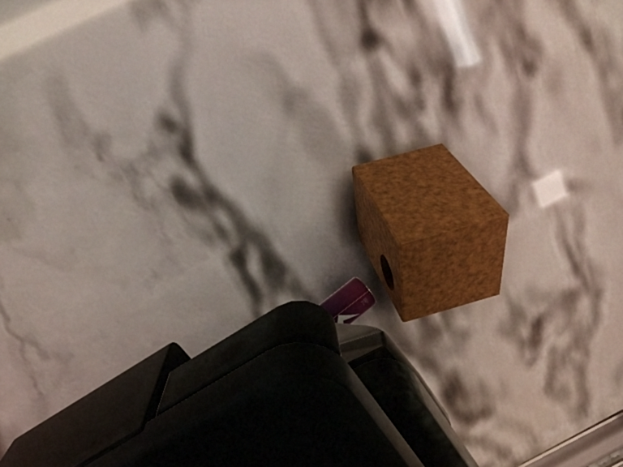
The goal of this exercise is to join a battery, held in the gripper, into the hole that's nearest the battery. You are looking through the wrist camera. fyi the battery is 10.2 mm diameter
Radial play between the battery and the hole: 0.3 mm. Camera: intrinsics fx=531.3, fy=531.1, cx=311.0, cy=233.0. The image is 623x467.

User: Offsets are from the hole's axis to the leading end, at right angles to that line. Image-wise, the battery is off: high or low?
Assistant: Low
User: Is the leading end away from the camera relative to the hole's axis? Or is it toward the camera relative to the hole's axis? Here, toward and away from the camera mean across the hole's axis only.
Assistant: away
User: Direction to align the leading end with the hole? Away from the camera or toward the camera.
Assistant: toward
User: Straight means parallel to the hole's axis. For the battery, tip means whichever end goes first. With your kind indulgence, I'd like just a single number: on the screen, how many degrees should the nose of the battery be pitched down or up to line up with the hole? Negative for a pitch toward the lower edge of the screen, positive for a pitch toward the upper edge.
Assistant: -22°
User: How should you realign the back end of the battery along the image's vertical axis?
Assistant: Tilt it up
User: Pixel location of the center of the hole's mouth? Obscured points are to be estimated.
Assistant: (387, 272)
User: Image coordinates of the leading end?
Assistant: (366, 288)
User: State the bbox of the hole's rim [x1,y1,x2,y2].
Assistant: [380, 254, 393, 290]
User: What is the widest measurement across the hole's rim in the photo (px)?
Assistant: 38
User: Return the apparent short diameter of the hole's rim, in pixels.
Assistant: 8
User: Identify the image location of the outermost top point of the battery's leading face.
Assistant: (356, 275)
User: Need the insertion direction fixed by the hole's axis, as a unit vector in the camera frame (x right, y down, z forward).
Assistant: [0.96, -0.26, 0.10]
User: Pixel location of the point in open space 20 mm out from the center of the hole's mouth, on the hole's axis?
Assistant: (320, 291)
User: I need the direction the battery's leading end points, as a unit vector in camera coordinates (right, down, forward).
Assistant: [0.79, -0.60, 0.14]
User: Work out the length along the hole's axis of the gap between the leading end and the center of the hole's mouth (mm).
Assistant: 5.5
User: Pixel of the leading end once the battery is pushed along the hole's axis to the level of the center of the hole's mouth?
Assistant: (384, 283)
